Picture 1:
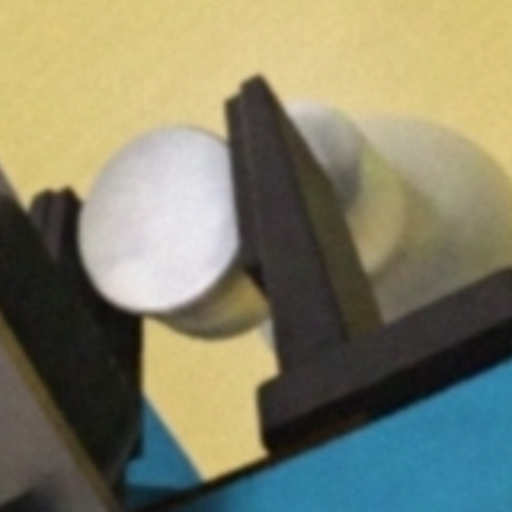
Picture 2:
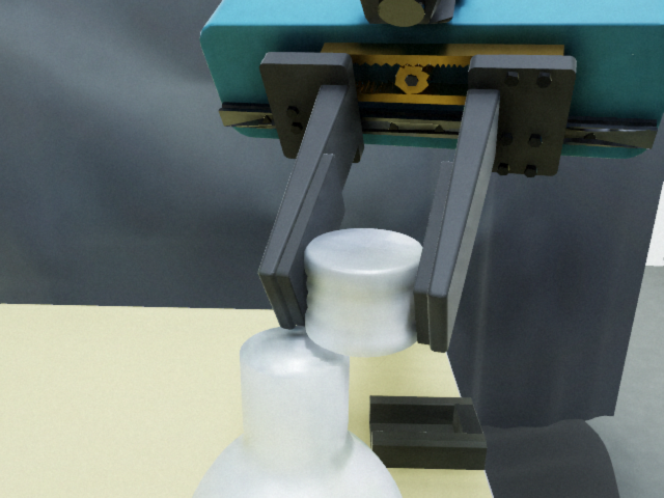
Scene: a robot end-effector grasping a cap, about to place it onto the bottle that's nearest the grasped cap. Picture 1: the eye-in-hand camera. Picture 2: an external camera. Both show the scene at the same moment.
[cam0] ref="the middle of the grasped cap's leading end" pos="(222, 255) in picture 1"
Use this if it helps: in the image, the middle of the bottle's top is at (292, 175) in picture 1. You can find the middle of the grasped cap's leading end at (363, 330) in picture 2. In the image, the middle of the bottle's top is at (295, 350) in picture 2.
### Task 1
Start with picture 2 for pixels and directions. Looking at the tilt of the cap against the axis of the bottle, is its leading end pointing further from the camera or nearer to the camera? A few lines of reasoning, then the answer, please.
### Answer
If it were straight, the cap would be seen about 63° from end-on
It's seen about 61° from end-on
Its rear end leans 63 - 61 = 2° nearer to the camera, so its leading end points further from the camera
So: Further

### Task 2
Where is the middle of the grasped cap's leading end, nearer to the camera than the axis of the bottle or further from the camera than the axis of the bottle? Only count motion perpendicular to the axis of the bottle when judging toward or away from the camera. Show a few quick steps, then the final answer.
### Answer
Picture 2: leading end at (363, 330), bottle at (295, 350)
Picture 1: leading end at (222, 255), bottle at (292, 175)
Let g be the gap along the axis, d the offset away from picture 2's camera, and s the offset to the right in picture 2
s ≈ 16.9 mm
In picture 2 it looks 4.6 mm out along the axis: 0.87 g + 0.49 d - 0.03 s = 4.6
In picture 1 it looks -0.2 mm out along the axis: 0.46 g - 0.88 d + 0.1 s = -0.2
Solving: g = 3.6 mm, d = 4.0 mm
So: Further

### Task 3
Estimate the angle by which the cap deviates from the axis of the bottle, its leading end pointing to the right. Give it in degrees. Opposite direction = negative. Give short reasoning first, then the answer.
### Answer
Leading end at (363, 330)
20 mm back along its center line: (365, 255)
If it were straight, that would be at (365, 255)
The difference has a component of 0.7 px to the left
At about 4.19 px/mm, that's 0.7 / 4.19 = 0.2 mm
Its rear end leans asin(0.2 / 20) = 1° that way, so its leading end points to the right
So: 1

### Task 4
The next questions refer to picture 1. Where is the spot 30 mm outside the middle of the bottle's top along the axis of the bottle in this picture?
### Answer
(219, 110)

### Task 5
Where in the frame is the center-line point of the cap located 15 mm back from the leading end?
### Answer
(181, 229)

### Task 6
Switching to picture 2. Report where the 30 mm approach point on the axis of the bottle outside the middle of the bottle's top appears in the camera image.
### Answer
(293, 234)

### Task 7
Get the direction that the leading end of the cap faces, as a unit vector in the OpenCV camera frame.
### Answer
[0.00, 0.93, 0.36]

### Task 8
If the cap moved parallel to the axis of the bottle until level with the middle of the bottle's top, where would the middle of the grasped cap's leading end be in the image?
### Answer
(362, 343)

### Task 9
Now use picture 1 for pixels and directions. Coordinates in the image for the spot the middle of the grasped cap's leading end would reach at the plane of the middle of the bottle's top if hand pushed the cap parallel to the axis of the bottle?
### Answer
(231, 260)

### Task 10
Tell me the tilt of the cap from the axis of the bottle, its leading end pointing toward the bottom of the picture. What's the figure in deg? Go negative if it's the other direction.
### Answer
1
